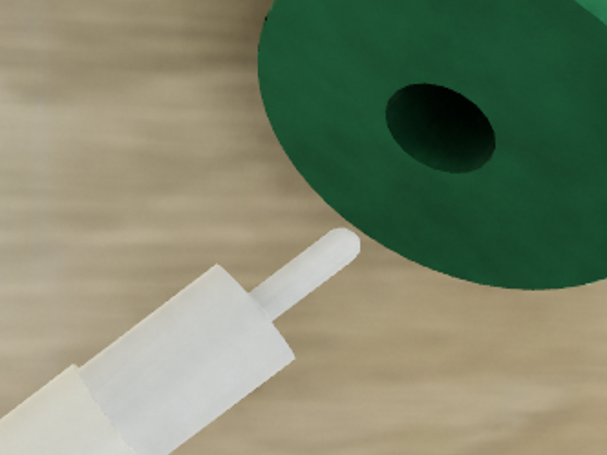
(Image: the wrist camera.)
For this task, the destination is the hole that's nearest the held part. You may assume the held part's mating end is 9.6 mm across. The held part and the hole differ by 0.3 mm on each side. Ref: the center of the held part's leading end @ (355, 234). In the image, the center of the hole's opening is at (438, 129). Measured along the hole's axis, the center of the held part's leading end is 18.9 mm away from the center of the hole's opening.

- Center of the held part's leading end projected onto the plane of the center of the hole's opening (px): (464, 107)
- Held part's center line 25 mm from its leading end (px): (114, 417)
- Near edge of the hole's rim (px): (465, 96)
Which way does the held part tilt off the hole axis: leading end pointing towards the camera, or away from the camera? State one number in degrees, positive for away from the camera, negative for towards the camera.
-25
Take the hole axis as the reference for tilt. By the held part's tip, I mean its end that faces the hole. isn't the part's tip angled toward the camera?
yes
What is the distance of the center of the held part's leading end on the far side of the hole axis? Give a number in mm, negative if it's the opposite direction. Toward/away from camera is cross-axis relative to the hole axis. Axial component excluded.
-4.1
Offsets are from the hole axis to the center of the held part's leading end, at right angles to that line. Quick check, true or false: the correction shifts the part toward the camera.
False
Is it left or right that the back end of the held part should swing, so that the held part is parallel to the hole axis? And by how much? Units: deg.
Right, 11 degrees
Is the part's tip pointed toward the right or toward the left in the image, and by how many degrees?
Toward the right, 11°
